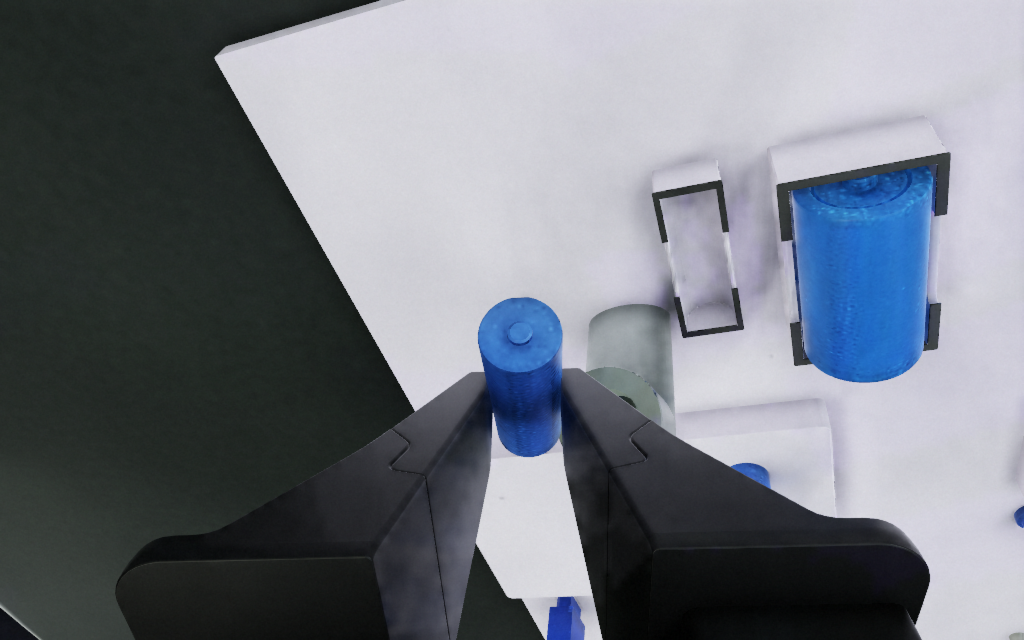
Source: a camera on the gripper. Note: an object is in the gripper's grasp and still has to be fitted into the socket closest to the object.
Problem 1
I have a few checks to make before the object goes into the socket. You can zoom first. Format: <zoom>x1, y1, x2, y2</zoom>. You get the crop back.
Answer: <zoom>300, 210, 710, 620</zoom>
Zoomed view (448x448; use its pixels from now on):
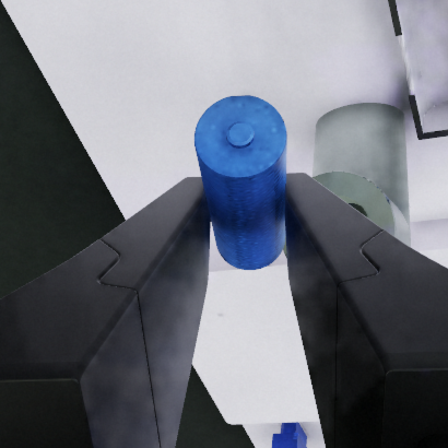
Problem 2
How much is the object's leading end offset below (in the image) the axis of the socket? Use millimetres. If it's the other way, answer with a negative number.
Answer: 4
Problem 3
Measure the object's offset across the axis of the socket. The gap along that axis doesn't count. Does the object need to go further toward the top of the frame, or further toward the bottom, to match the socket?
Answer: Further toward the top
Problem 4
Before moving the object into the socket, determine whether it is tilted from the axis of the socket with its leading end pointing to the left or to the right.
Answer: left
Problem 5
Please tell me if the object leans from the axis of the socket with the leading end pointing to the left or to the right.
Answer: left
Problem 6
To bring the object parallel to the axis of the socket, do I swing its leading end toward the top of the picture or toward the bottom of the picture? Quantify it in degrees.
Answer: up, 12 degrees
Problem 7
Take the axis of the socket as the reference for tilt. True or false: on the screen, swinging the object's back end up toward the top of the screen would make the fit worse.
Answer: True
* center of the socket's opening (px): (336, 228)
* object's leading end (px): (250, 237)
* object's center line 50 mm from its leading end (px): (238, 134)
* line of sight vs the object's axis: 19 degrees
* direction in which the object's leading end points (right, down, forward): [0.06, 0.45, 0.89]
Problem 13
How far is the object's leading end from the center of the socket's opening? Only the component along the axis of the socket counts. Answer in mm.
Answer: Unclear when looking along the axis: roughly 13 to 34 mm. A look from the side would settle it.
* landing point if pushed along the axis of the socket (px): (281, 248)
